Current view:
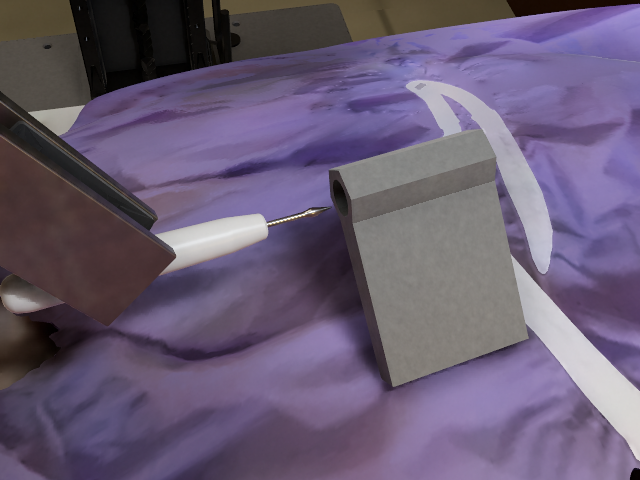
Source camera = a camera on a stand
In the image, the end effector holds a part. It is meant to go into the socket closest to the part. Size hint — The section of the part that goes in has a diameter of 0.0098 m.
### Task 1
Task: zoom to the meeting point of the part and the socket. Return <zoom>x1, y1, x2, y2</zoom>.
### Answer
<zoom>190, 120, 370, 300</zoom>
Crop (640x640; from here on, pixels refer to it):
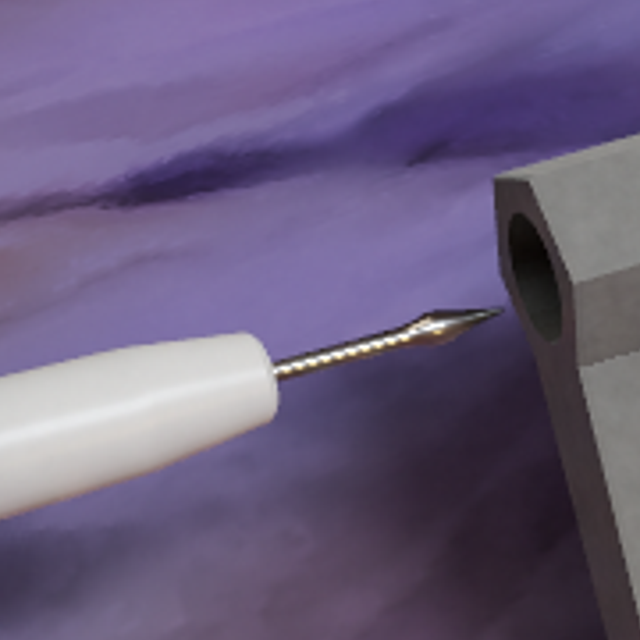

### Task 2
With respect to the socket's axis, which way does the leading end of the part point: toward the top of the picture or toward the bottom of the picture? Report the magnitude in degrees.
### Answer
Down, 1 deg

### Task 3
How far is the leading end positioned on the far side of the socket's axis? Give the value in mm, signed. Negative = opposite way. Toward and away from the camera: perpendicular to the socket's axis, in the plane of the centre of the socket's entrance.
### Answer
+0.5

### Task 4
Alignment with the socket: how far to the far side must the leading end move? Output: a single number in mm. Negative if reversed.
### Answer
-0.5

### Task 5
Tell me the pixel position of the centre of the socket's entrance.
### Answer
(535, 277)

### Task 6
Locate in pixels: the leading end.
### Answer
(503, 309)

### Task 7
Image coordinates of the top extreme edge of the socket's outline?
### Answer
(515, 211)

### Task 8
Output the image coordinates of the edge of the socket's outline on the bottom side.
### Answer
(554, 343)

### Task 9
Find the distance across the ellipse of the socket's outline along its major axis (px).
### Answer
137 px

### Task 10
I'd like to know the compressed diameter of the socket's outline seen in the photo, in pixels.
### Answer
40 px

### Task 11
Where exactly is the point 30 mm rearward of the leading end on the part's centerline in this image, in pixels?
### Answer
(132, 411)

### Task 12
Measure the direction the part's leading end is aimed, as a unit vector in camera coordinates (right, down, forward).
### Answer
[0.92, -0.26, 0.28]

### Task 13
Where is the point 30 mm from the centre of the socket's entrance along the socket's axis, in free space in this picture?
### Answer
(165, 386)

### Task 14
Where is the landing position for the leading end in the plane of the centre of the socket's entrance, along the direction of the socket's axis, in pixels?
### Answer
(539, 298)
